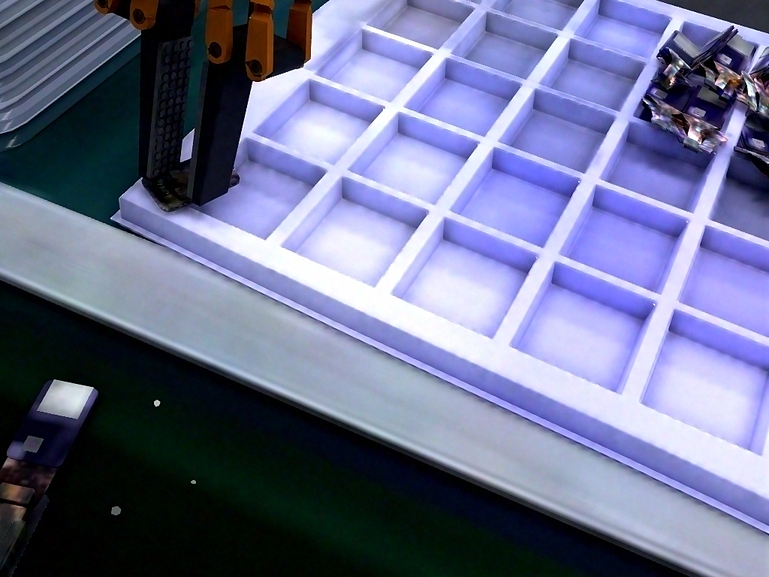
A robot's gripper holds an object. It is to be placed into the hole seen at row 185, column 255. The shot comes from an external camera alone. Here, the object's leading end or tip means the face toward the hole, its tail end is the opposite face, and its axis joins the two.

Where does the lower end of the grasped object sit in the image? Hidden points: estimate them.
[191, 181]
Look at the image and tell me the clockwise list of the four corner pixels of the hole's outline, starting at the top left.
[177, 201], [245, 136], [328, 170], [265, 239]
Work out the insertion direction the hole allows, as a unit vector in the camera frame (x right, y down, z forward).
[-0.07, 0.67, 0.74]
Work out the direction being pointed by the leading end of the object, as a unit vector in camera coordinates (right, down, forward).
[-0.07, 0.65, 0.76]
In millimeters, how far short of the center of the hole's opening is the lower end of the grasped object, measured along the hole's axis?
2.1 mm
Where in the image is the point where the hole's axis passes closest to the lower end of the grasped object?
[254, 181]
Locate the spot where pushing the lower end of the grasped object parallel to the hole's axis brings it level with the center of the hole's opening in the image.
[191, 184]
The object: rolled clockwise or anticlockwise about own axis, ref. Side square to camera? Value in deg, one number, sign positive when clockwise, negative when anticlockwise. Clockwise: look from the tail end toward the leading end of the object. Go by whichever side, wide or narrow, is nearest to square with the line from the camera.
-23
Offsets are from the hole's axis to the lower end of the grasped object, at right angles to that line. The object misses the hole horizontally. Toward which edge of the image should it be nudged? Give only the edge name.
right
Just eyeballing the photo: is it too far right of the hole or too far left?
It's too far left.
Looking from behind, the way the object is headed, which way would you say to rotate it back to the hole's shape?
Counterclockwise.
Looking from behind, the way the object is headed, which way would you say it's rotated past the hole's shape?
Clockwise.
